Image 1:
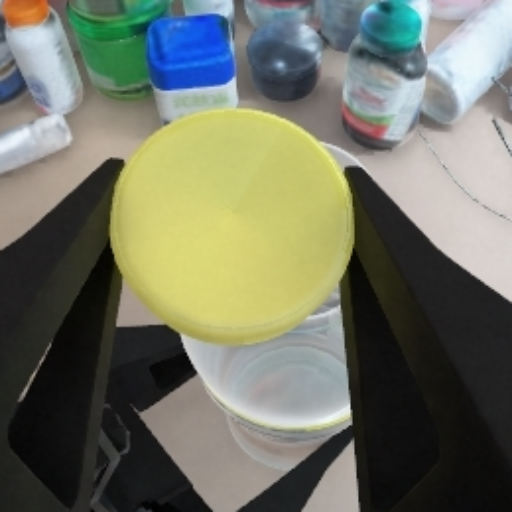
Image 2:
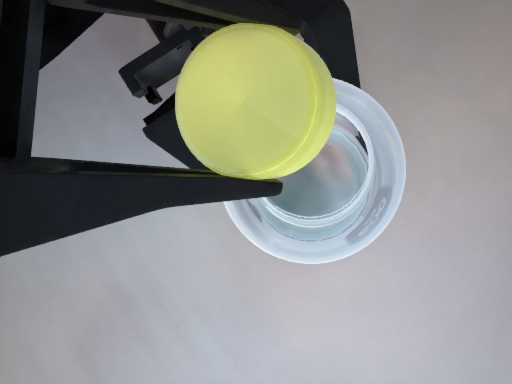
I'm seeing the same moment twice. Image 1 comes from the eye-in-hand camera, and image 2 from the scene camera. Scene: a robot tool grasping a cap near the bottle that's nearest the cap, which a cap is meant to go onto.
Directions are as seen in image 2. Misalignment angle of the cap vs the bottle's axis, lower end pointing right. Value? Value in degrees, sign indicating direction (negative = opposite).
+14

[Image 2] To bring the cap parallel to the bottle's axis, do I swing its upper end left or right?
Right

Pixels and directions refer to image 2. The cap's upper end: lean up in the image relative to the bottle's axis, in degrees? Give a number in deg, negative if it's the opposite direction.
-4

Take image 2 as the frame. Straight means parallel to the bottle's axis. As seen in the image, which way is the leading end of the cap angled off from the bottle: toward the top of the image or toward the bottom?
top

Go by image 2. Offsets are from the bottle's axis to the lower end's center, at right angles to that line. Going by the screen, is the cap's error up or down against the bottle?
The error is up on the screen.

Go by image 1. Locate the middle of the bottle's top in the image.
[296, 203]

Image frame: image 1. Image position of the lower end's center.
[231, 239]

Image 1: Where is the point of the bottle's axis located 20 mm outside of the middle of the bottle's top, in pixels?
[295, 149]

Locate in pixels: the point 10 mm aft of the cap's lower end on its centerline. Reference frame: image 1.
[232, 226]

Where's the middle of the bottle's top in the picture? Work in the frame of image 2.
[311, 159]

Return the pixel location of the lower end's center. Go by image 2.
[265, 105]

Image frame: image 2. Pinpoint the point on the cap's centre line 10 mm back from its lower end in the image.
[253, 103]

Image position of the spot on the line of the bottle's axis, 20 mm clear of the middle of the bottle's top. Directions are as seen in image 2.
[311, 154]

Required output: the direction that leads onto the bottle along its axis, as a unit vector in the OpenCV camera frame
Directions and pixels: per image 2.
[0.08, 0.03, 1.00]

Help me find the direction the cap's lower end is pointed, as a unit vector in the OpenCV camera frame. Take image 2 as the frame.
[0.32, -0.04, 0.94]

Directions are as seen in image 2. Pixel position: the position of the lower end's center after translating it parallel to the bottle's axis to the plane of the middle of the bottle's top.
[267, 111]

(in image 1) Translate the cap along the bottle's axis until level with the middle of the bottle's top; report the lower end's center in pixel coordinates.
[237, 264]

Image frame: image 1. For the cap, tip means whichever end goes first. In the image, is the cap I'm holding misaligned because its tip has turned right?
No

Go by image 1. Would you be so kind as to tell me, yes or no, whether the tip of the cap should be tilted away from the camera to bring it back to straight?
No

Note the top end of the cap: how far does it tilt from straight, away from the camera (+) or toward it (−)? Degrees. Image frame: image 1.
-14°
